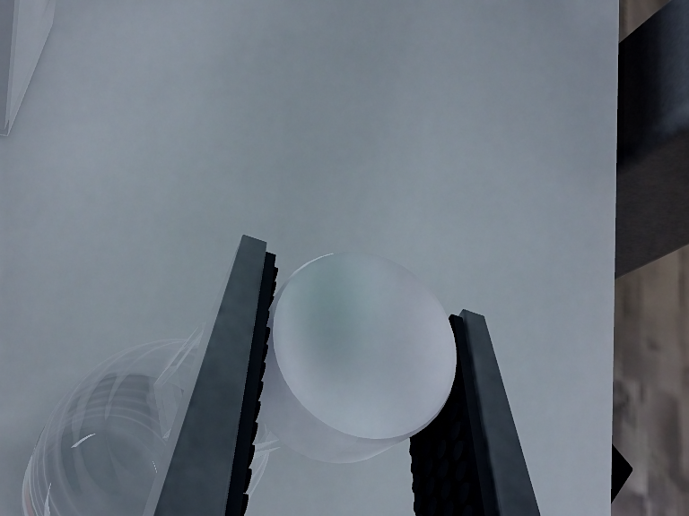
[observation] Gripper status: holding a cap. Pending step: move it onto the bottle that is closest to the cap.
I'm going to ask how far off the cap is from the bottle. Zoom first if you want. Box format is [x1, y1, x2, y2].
[90, 146, 460, 516]
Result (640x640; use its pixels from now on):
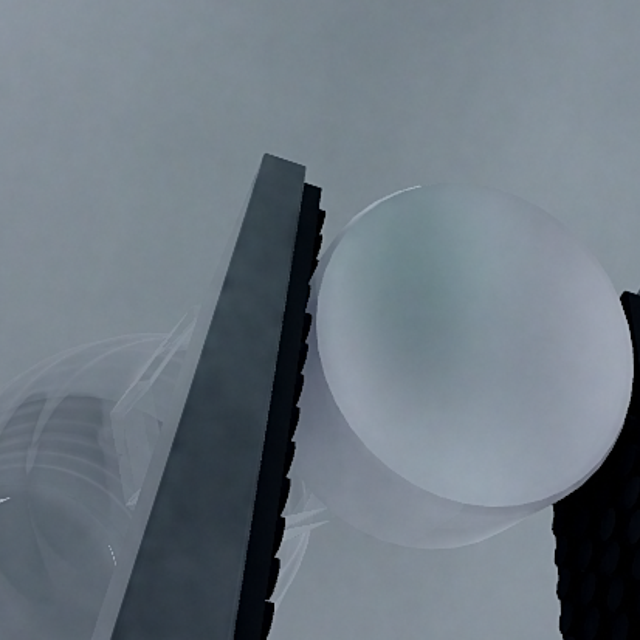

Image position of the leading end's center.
(416, 393)

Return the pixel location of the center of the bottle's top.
(261, 412)

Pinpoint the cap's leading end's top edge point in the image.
(415, 251)

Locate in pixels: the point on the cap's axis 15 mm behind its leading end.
(467, 348)

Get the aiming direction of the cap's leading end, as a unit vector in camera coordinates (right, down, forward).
[-0.34, 0.42, 0.84]

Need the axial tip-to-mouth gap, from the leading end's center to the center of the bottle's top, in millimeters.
12.7 mm

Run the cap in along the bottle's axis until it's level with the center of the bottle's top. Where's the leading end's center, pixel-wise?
(373, 420)

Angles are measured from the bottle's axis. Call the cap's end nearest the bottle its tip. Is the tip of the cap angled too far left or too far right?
Too far right

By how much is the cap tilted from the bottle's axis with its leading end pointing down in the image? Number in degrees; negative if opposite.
3

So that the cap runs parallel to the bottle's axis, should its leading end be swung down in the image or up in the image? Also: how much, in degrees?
Up, 3°
